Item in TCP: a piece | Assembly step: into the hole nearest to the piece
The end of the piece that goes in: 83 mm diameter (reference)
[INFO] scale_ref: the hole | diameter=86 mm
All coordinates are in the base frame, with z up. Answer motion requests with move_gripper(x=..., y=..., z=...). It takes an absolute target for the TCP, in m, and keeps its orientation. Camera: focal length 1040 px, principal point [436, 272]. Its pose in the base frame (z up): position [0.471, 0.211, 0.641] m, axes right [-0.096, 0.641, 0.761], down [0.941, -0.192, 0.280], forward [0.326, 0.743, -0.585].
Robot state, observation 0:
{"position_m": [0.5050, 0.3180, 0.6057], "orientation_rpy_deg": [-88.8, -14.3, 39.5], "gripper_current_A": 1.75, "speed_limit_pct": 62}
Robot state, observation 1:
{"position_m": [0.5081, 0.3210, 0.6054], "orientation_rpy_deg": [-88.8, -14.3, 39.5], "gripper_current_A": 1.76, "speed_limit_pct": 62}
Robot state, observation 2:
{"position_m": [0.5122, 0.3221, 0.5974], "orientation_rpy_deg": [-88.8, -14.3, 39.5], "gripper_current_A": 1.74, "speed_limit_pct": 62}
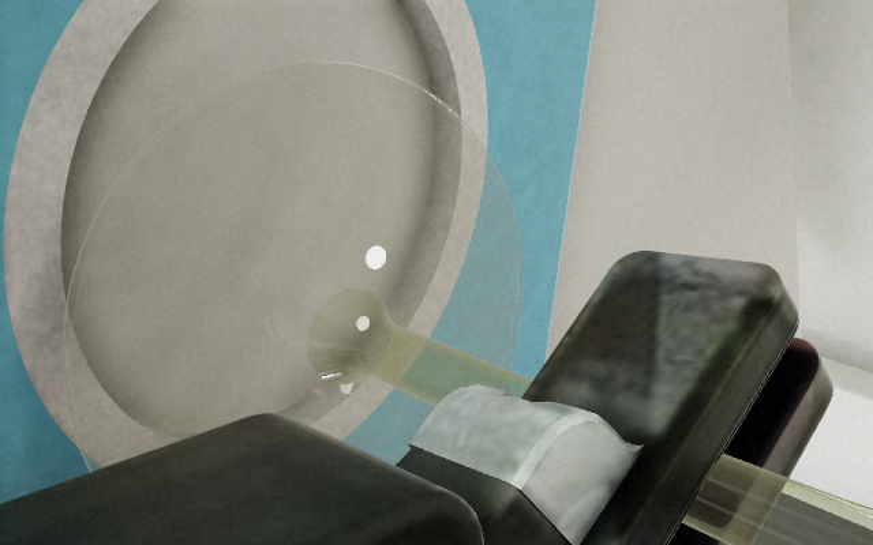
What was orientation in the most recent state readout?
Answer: [-88.8, -14.3, 39.5]
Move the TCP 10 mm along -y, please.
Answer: move_gripper(x=0.5122, y=0.3121, z=0.5974)
